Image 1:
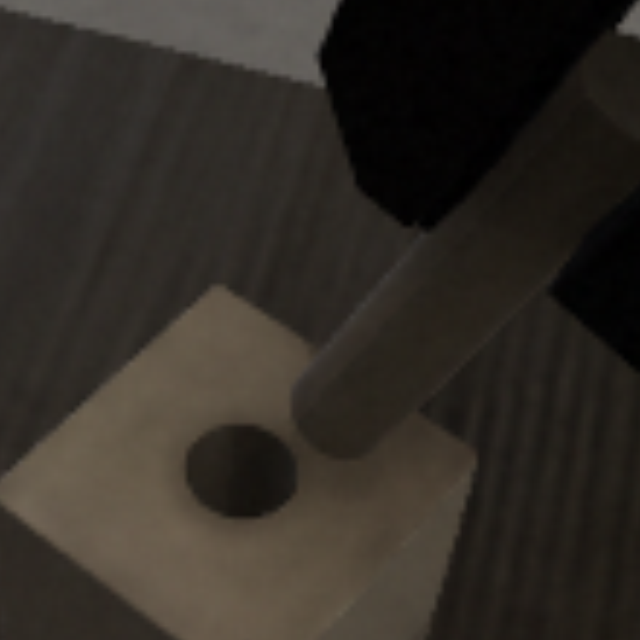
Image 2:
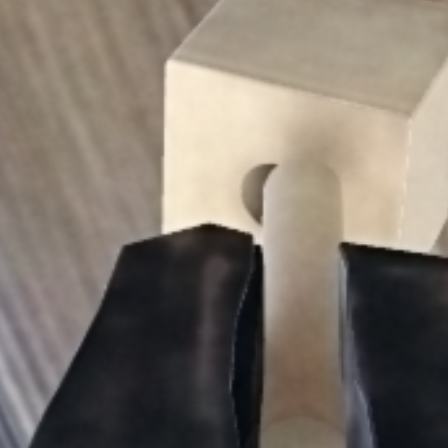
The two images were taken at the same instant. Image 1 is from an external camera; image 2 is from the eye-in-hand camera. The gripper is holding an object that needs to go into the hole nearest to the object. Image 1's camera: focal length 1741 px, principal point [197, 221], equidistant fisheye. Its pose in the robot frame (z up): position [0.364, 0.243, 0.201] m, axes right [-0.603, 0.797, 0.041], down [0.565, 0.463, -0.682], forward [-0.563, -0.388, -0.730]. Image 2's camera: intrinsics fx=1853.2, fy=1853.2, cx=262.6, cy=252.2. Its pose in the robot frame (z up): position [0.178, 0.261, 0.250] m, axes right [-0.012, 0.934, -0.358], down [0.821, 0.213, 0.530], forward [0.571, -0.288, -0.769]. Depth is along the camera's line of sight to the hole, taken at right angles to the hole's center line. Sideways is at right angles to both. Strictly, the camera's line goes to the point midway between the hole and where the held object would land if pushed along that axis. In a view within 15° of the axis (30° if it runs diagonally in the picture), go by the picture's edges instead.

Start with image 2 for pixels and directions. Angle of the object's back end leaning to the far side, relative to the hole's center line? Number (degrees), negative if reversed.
-12

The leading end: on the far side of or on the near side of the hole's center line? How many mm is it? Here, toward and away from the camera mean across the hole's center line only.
Near side, 7.4 mm
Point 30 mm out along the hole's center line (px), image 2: [175, 349]
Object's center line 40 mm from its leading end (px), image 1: [588, 143]
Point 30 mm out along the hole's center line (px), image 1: [268, 221]
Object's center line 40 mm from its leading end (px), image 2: [302, 411]
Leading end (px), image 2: [303, 190]
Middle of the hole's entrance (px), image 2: [279, 200]
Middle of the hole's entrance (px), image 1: [241, 470]

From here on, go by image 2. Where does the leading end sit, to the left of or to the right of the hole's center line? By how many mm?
Right, 1.6 mm
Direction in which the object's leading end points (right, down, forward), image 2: [0.02, -0.53, 0.85]
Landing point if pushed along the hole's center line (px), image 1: [329, 454]
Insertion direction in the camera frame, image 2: [0.36, -0.53, 0.77]
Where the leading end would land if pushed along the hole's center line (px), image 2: [320, 164]
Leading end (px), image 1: [336, 413]

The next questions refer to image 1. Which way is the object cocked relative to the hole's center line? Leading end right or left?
Left

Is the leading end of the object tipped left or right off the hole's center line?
Left

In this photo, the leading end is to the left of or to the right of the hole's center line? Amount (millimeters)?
Right, 7.0 mm

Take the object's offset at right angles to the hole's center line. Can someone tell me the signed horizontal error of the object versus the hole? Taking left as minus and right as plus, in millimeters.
+7.0 mm
